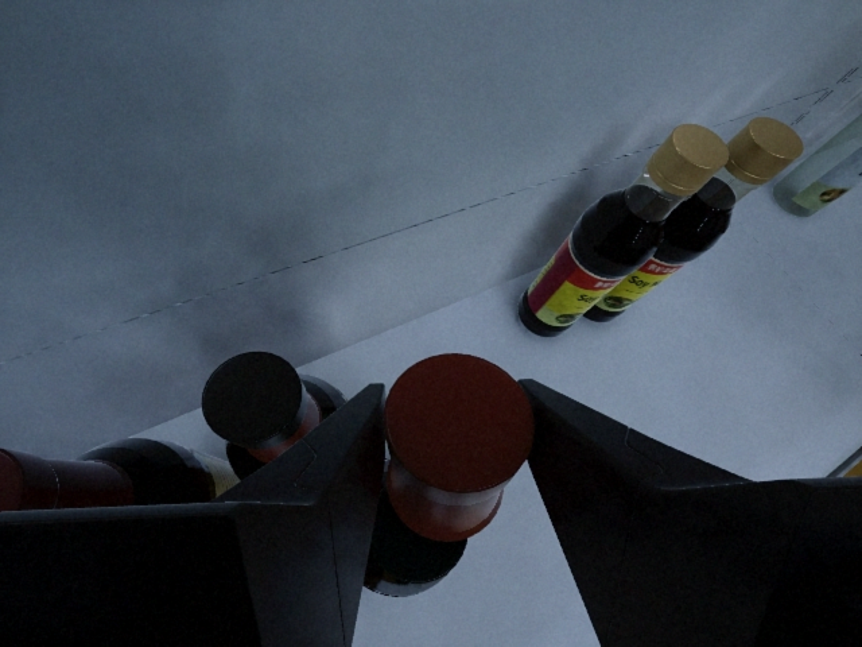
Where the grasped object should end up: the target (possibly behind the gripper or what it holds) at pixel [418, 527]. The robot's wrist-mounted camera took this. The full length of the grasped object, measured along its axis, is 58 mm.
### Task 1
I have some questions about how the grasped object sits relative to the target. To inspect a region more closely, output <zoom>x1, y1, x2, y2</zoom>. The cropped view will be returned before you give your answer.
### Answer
<zoom>270, 347, 570, 647</zoom>
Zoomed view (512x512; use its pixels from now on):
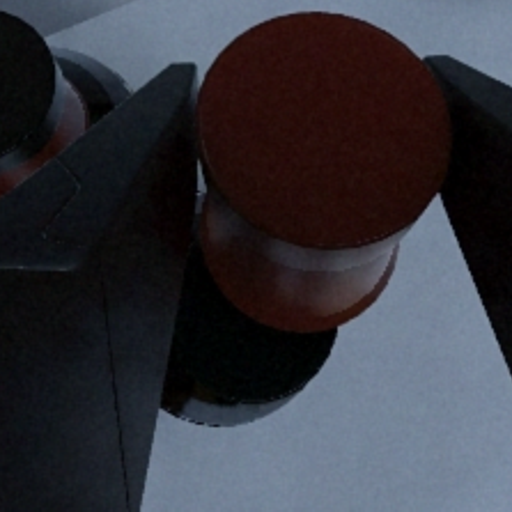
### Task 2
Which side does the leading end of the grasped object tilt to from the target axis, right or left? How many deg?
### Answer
right, 6°
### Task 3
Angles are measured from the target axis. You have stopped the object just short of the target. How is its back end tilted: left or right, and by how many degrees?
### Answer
Left, 6°
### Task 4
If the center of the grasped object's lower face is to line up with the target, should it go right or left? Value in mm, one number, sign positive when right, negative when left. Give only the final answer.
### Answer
-8.1
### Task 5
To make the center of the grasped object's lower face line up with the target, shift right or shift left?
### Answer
left
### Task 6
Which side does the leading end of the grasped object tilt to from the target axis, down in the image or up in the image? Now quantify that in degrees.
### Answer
down, 8°
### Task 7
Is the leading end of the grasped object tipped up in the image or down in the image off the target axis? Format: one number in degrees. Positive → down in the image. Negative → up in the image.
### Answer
8
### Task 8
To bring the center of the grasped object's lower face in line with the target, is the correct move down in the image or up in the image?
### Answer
down
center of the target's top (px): (254, 308)
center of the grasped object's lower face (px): (299, 225)
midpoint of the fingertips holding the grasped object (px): (296, 91)
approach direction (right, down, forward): [-0.14, 0.41, 0.90]
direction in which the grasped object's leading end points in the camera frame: [-0.04, 0.55, 0.84]
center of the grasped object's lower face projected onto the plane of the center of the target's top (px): (295, 227)
